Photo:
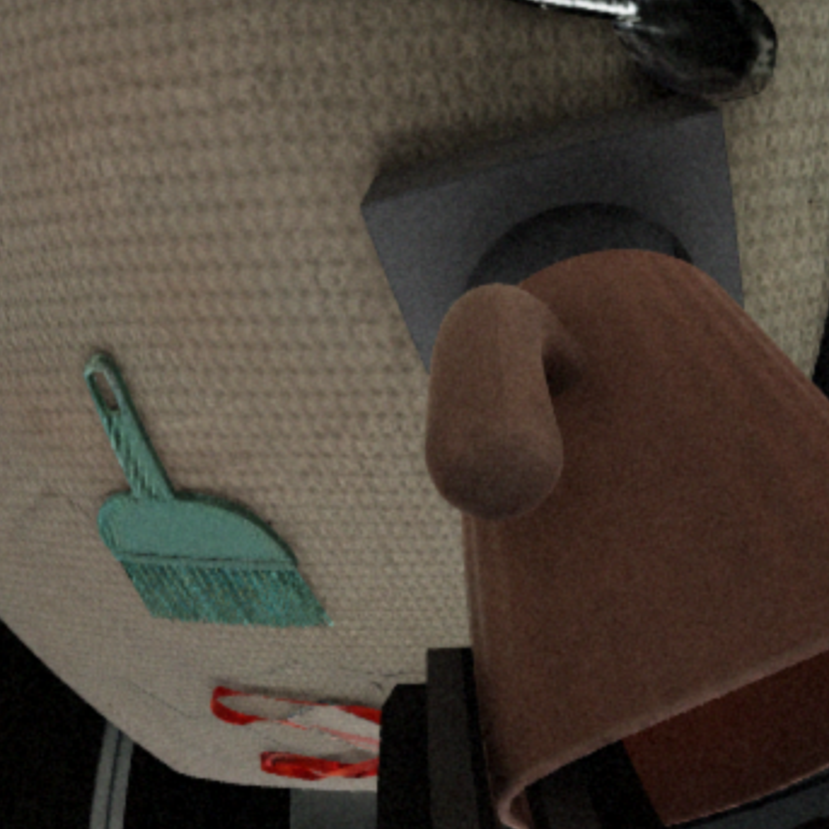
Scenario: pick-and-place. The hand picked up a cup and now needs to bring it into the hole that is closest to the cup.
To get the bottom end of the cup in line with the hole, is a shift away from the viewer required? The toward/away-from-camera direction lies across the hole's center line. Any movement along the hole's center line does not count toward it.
Yes

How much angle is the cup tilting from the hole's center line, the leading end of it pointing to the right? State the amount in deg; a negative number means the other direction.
-1
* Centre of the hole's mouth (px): [584, 320]
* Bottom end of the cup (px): [606, 382]
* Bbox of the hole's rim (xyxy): [460, 202, 700, 416]
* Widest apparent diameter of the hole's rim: 245 px
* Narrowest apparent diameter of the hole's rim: 209 px
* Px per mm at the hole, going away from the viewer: 2.7
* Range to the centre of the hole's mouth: 18.4 cm
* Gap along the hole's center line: 39 mm
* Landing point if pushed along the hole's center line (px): [579, 308]
